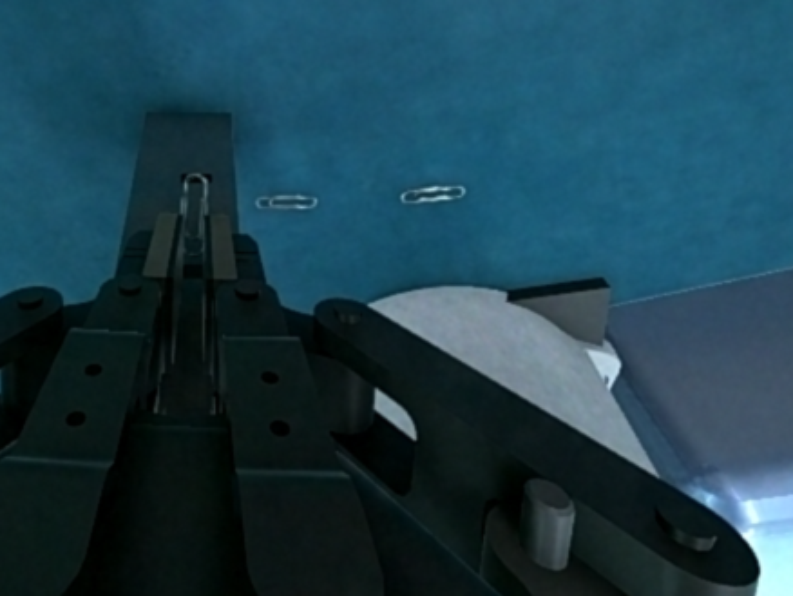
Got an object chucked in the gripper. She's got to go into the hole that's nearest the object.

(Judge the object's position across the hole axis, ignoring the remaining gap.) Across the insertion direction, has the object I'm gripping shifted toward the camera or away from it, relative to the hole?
It has shifted away from the camera.

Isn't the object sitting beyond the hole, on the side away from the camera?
Yes

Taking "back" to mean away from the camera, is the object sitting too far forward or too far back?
too far back

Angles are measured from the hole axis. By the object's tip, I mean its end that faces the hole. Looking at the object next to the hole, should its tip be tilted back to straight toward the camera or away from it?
Its tip should be tilted back away from the camera.
